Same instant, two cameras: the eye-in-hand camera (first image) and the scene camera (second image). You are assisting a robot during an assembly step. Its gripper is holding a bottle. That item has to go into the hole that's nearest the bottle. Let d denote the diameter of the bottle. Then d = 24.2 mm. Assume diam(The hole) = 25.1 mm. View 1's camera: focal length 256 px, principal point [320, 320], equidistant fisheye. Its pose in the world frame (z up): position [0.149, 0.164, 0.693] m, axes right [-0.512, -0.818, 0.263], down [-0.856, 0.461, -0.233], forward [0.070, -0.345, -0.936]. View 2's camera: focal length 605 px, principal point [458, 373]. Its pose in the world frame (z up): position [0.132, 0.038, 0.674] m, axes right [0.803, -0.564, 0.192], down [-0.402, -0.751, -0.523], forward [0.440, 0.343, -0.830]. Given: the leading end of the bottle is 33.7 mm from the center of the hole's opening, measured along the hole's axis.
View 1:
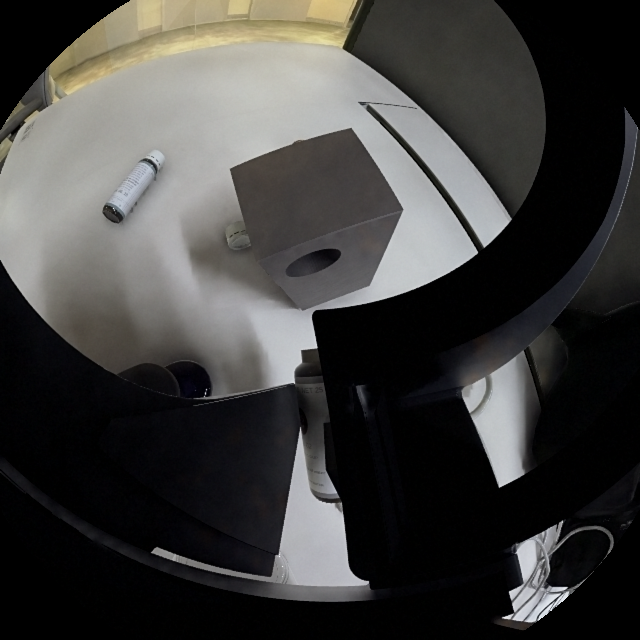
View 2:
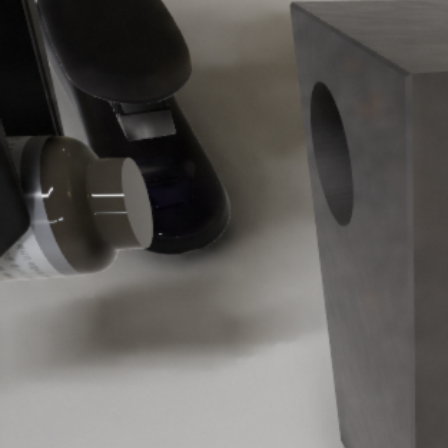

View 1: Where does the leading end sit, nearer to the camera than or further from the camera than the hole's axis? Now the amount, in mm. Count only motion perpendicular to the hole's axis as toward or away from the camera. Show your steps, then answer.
View 1: leading end at [319, 348], hole at [313, 263]
View 2: leading end at [138, 203], hole at [330, 157]
Let g be the gap along the axis, d the offset away from view 1's camera, and s the offset to the right in view 1
s ≈ -10.3 mm
In view 1 it looks 34.3 mm out along the axis: 0.94 g + 0.34 d + 0.02 s = 34.3
In view 2 it looks 3.9 mm across the axis (down is positive): 0.93 d + 0.36 s = 3.9
Solving: g = 33.7 mm, d = 8.2 mm
=> 8.2 mm further
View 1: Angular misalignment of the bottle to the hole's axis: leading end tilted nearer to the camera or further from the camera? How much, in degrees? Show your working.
If it were straight, the bottle would be seen about 88° from end-on
It's seen about 90° from end-on
Its back end leans 90 - 88 = 2° further from the camera, so its leading end points nearer to the camera
=> 2 degrees nearer
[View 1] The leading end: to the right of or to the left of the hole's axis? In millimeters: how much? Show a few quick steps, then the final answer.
Leading end at [319, 348], hole at [313, 263]
Gap along the axis ≈ 33.7 mm
Pushed straight in, it lands at [293, 277]
Its miss has a component of 23.6 px to the left
Scale that way ≈ 2.28 px/mm
Offset = 23.6 / 2.28 = 10.4 mm
=> 10.4 mm left
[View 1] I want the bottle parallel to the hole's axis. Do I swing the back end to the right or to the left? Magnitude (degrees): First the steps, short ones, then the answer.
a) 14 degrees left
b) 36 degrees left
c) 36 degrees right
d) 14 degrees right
Leading end at [319, 348]
50 mm back along its center line: [331, 456]
If it were straight, that would be at [357, 451]
The difference has a component of 26.2 px to the left
At about 2.22 px/mm, that's 26.2 / 2.22 = 11.8 mm
Its back end leans asin(11.8 / 50) = 14° that way, so its leading end points to the right
=> d
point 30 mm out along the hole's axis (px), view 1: [338, 330]
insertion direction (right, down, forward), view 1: [-0.35, -0.93, 0.13]
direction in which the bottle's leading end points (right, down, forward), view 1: [-0.11, -0.99, 0.11]
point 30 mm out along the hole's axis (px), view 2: [153, 179]
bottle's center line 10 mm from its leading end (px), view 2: [78, 207]
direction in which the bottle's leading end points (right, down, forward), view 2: [0.98, -0.11, 0.19]
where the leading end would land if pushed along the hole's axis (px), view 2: [319, 179]
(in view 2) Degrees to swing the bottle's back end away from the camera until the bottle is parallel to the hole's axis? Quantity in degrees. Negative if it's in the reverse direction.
-13
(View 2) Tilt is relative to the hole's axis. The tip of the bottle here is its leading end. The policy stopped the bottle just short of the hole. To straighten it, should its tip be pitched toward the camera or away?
Its tip should be pitched away from the camera.
